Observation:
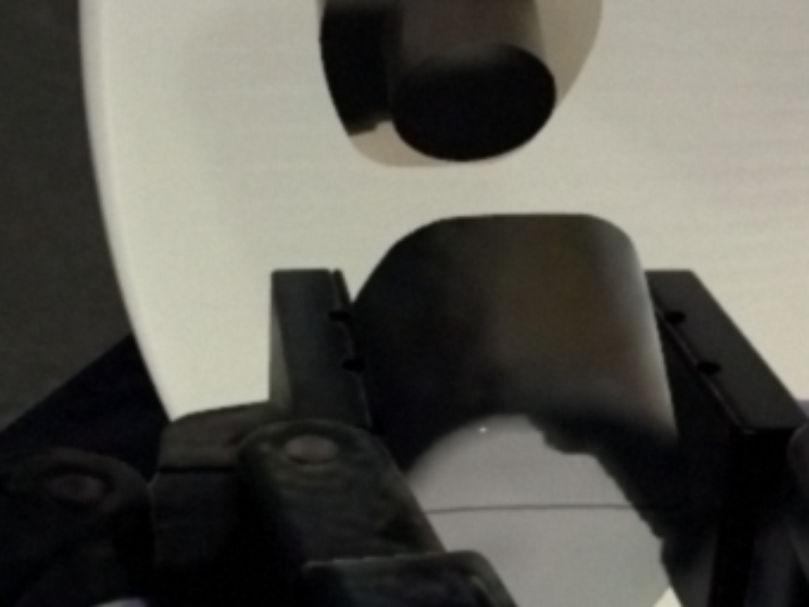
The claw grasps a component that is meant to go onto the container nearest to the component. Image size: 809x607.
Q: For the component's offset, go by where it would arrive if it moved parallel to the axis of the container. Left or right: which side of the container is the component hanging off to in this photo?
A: left
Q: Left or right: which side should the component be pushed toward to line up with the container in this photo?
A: right
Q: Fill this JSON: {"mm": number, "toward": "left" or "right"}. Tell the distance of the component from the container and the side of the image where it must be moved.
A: {"mm": 3.3, "toward": "right"}
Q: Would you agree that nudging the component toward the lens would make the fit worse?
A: No
